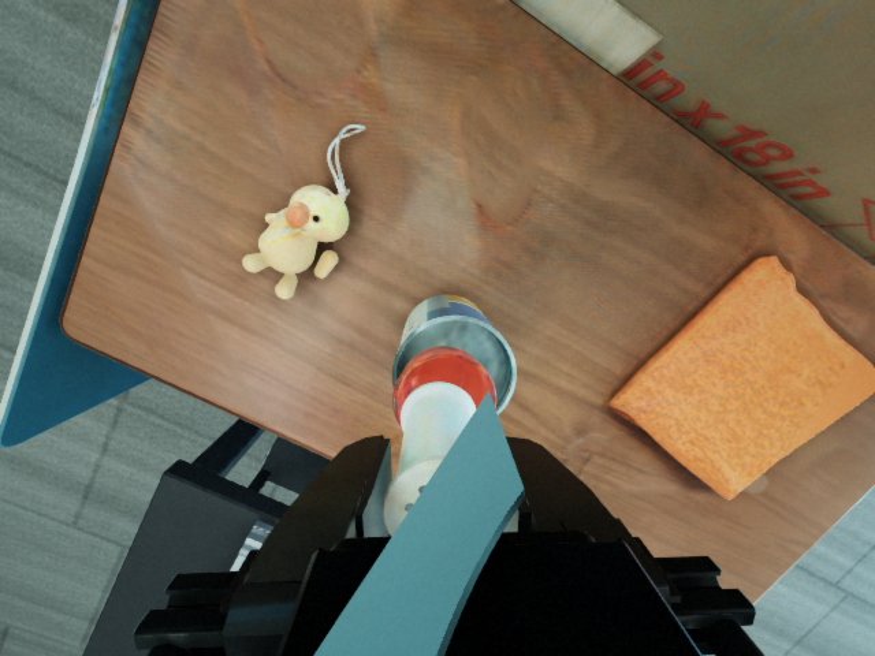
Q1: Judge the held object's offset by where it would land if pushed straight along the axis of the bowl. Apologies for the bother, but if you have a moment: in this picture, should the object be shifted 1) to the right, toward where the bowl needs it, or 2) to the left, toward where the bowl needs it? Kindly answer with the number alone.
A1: 1
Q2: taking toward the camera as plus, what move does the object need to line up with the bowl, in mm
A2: -5 mm
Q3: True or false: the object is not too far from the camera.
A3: True
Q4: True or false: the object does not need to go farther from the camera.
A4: False
